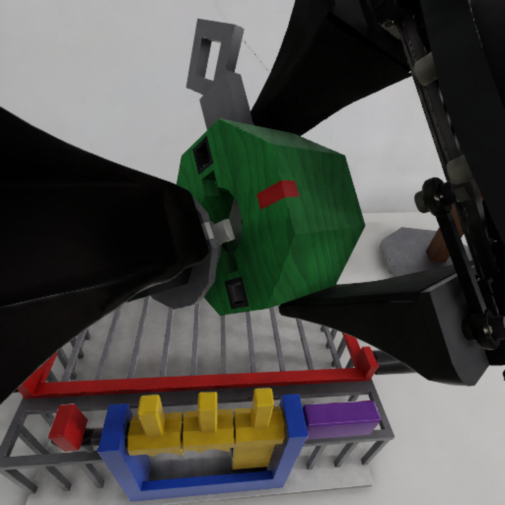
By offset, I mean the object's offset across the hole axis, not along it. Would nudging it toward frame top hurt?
No

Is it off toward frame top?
No

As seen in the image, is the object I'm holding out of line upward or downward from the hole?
downward

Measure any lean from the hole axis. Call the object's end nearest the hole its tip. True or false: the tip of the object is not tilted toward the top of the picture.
False

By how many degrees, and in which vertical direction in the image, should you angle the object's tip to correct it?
2° down

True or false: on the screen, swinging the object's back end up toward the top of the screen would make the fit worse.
False

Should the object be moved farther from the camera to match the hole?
No

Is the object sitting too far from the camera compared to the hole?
Yes

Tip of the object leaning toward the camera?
No

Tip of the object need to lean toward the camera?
Yes
